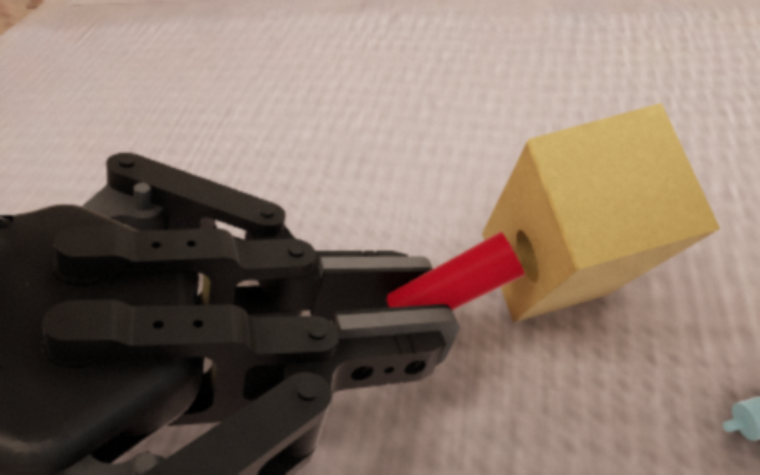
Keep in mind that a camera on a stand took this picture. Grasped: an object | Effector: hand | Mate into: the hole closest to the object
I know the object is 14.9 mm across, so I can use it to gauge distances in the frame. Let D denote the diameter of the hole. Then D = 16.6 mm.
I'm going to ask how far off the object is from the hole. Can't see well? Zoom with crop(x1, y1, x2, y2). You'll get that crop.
crop(380, 170, 580, 370)
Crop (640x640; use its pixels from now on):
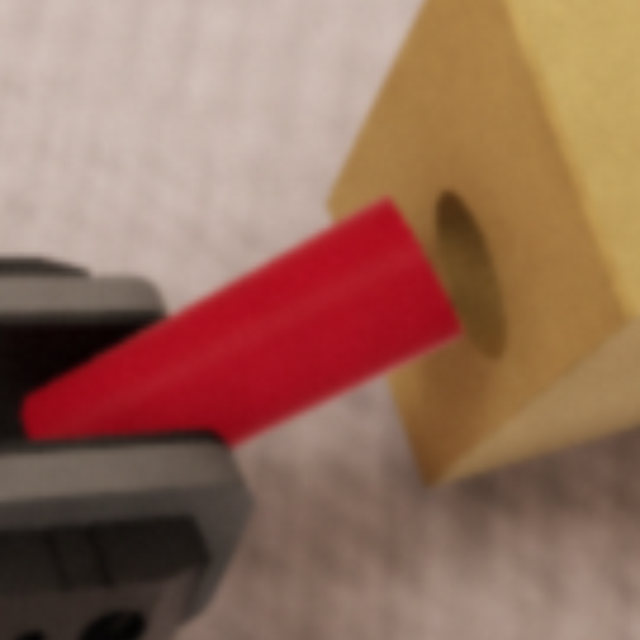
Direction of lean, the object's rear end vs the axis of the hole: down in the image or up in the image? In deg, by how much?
Down, 11.8 degrees
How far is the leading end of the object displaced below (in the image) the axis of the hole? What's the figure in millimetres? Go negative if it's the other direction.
-2.2
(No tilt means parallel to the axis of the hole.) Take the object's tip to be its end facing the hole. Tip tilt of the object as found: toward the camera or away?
As found, the tip is tilted 11.8° toward the camera.
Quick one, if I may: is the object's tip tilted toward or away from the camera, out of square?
Toward
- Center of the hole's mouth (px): [469, 275]
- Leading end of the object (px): [424, 264]
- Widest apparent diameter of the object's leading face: 160 px
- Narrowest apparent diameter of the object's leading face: 9 px
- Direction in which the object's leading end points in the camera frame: [0.87, -0.47, -0.12]
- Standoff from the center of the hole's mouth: 4.0 mm
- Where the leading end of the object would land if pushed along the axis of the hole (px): [465, 253]
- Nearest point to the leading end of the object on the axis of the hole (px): [429, 287]
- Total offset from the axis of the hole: 2.3 mm
